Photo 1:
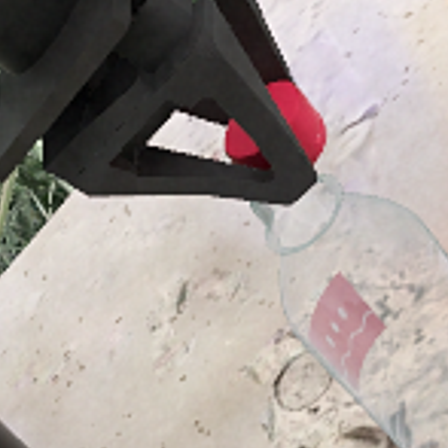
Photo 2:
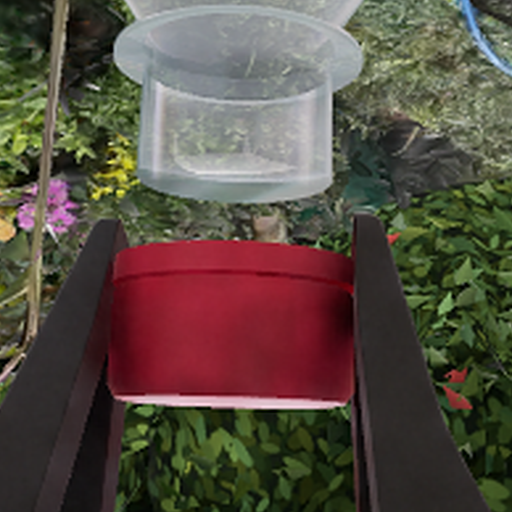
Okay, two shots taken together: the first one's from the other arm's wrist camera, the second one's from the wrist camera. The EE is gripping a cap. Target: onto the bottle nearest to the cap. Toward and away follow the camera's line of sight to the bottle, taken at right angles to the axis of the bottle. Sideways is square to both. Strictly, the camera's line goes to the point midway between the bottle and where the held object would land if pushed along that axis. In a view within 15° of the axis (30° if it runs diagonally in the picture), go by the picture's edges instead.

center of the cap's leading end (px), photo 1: [287, 155]
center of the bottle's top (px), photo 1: [278, 185]
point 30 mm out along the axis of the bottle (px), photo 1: [230, 126]
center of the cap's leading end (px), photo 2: [234, 262]
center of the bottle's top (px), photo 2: [233, 179]
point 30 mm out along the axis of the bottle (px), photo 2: [224, 427]
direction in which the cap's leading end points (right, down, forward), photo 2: [0.03, -0.94, 0.33]
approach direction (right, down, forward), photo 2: [0.03, -0.94, 0.35]
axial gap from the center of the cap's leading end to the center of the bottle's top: 8.8 mm
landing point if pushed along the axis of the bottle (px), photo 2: [237, 197]
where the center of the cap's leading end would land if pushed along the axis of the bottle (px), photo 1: [301, 172]
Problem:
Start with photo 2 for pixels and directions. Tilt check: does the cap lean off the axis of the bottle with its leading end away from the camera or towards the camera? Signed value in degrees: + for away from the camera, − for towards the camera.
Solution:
-1
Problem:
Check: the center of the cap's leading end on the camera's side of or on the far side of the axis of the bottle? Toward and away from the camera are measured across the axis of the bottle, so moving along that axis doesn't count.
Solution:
far side
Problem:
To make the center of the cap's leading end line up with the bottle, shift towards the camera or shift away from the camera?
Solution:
towards
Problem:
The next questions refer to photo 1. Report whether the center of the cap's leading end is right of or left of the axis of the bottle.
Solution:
right
